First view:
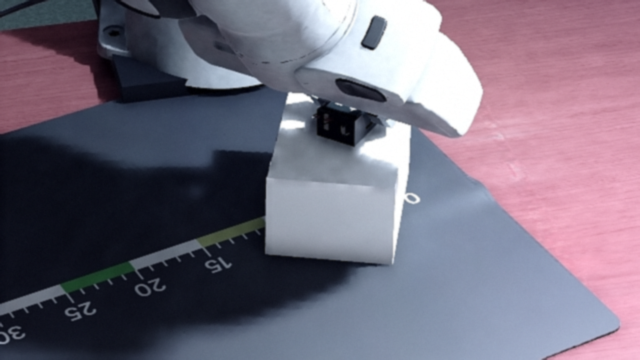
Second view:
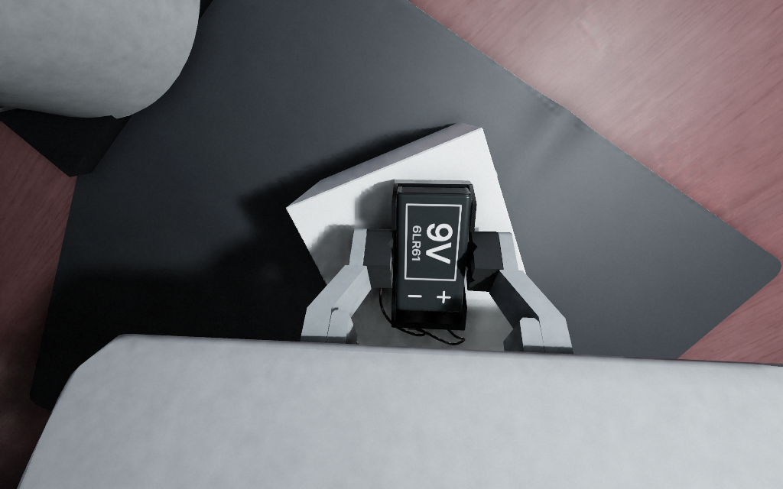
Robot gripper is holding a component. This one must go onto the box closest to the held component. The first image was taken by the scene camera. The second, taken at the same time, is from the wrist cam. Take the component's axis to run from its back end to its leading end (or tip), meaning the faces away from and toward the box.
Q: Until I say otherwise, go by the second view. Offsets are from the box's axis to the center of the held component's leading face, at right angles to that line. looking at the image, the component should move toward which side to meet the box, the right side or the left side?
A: the left side
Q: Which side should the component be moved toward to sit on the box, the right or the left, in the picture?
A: left
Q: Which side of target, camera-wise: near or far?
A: Near.
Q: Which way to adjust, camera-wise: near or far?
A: Far.
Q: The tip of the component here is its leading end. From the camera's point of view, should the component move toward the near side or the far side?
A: Toward the far side.
